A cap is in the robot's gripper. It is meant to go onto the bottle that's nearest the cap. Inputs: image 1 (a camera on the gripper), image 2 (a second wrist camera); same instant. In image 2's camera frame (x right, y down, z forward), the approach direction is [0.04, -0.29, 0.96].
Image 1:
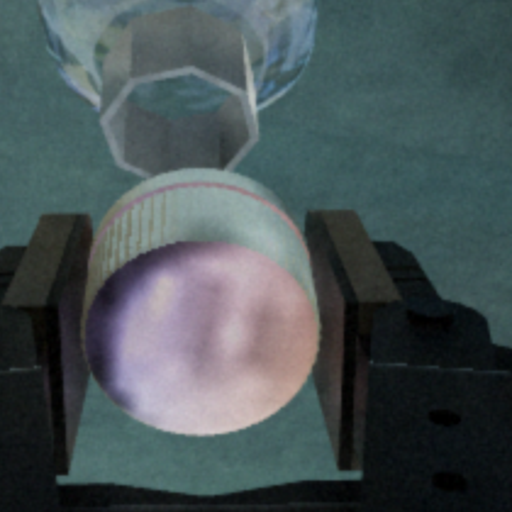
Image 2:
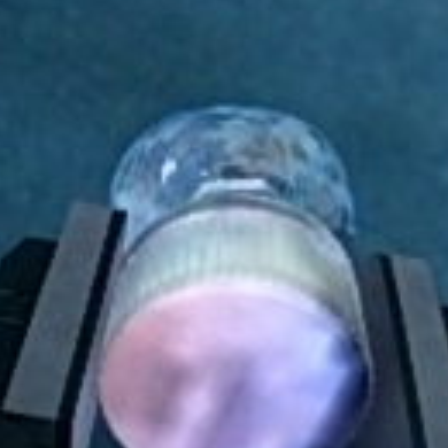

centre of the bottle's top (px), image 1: (180, 130)
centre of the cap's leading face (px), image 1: (199, 267)
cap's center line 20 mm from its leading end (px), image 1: (200, 344)
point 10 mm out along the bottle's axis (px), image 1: (180, 170)
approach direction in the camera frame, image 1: [-0.02, -0.71, 0.70]
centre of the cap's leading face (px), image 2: (235, 304)
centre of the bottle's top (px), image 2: (241, 263)
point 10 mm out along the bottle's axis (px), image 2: (244, 275)
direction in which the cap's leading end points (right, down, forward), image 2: [0.07, -0.57, 0.82]
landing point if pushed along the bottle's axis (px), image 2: (226, 260)
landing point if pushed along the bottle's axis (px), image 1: (195, 130)

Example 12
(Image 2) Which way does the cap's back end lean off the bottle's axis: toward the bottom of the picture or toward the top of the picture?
down

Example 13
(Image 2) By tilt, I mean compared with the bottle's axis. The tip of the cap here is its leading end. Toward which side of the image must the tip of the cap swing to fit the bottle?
Left

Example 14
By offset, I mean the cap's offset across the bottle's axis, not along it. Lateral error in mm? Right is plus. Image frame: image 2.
-2.5 mm

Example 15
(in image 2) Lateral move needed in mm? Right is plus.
2.5 mm

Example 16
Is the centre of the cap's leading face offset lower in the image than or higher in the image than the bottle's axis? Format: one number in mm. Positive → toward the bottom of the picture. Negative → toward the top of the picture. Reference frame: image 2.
-0.5

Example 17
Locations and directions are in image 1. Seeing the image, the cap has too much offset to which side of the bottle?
The right

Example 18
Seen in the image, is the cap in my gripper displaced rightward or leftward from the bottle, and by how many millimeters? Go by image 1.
Rightward, 2.6 mm

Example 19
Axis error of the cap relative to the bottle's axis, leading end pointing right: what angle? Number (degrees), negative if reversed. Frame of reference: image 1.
1
